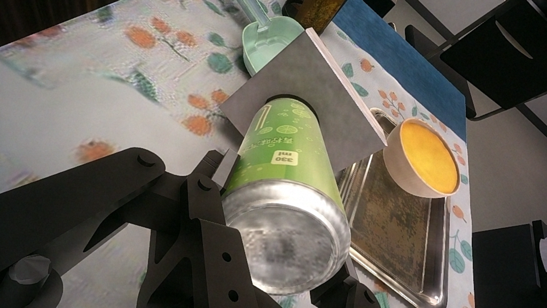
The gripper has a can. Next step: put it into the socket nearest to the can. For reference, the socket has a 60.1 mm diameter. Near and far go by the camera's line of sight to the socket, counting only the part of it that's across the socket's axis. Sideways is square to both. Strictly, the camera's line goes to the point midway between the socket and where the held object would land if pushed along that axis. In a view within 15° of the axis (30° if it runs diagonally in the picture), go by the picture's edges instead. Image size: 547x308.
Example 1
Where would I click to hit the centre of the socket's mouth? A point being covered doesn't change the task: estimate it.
(286, 126)
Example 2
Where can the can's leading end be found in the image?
(284, 129)
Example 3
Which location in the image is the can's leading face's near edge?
(299, 101)
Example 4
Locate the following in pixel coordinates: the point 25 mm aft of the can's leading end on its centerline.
(284, 139)
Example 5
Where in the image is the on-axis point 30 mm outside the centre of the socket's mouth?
(278, 140)
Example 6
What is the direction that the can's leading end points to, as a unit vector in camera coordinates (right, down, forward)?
[0.06, -0.41, 0.91]
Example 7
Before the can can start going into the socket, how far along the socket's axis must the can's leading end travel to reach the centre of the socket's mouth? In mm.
5.7 mm
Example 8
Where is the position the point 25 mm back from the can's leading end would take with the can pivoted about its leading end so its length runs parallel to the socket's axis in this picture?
(278, 140)
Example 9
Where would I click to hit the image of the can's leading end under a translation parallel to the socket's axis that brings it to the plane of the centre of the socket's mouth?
(286, 126)
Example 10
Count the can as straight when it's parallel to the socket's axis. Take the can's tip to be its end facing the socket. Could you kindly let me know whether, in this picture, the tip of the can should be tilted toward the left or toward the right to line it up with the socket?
The tip should be tilted toward the right.
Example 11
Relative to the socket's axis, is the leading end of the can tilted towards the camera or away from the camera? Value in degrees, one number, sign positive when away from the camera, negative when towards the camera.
9
